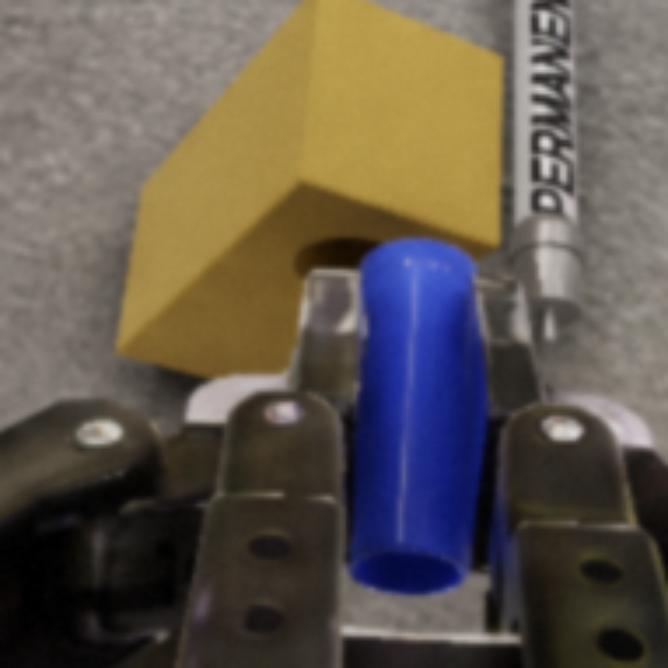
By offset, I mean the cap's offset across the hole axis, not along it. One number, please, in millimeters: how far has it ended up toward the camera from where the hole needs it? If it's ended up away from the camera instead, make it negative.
+18.8 mm
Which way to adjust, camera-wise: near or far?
Far.
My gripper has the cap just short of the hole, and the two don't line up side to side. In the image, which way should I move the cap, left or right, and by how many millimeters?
Left, 9.7 mm
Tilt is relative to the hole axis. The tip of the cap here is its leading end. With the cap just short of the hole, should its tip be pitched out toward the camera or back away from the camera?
Out toward the camera
